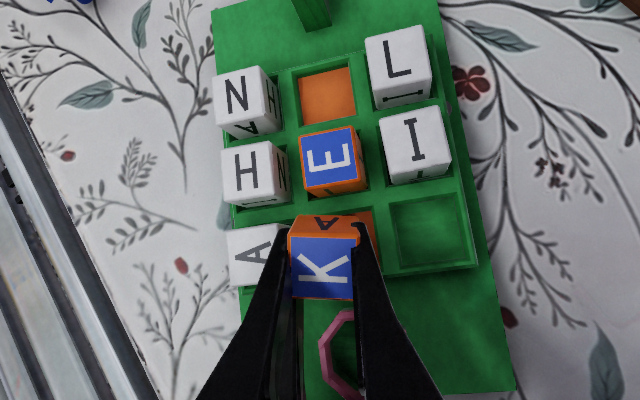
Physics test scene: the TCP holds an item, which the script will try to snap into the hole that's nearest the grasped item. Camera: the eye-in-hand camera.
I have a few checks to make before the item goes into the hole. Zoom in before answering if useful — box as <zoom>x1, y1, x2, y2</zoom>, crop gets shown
<zoom>250, 190, 390, 330</zoom>
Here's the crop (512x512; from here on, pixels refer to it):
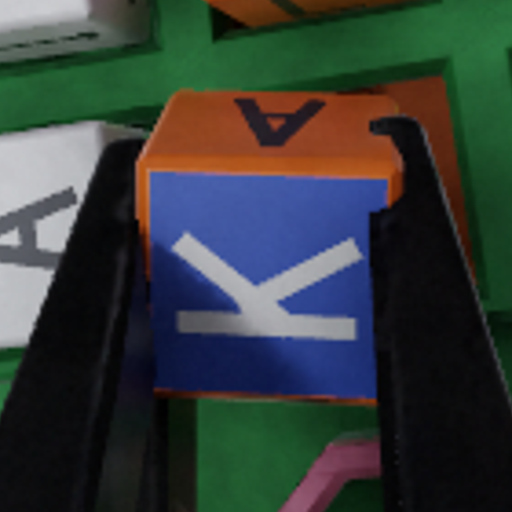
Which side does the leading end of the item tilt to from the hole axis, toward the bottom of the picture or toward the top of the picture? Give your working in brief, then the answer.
Leading end at [282, 197]
20 mm back along its center line: [266, 286]
If it were straight, that would be at [227, 194]
The difference has a component of 92.8 px toward the bottom of the picture
At about 13.42 px/mm, that's 92.8 / 13.42 = 6.9 mm
Its back end leans asin(6.9 / 20) = 20° that way, so its leading end points toward the top of the picture
=> up
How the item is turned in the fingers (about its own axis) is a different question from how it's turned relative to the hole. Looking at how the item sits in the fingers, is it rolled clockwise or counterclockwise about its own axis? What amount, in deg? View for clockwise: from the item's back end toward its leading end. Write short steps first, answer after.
Across its leading end, its midline runs from [170, 193] to [394, 201]
Square in the fingers, that would run from [171, 204] to [394, 189]
So it's rolled about 6° clockwise
=> clockwise, 6°
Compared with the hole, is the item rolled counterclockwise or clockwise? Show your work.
Across its leading end, its midline runs from [170, 193] to [394, 201]
Matched to the hole, that would run from [173, 214] to [392, 179]
So it's rolled about 12° clockwise
=> clockwise
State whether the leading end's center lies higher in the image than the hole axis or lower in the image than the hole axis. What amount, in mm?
lower, 0.6 mm
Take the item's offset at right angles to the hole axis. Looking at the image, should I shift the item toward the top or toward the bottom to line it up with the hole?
Shift it toward the top of the image.
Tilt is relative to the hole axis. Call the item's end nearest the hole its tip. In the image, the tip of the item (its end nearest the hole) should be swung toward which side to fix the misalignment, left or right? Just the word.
right
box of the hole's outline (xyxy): [223, 59, 486, 325]
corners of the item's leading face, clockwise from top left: [170, 85], [398, 92], [391, 306], [171, 297]
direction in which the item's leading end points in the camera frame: [0.08, -0.22, 0.97]
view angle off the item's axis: 20°
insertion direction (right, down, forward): [0.22, 0.12, 0.97]
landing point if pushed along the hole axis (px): [315, 199]
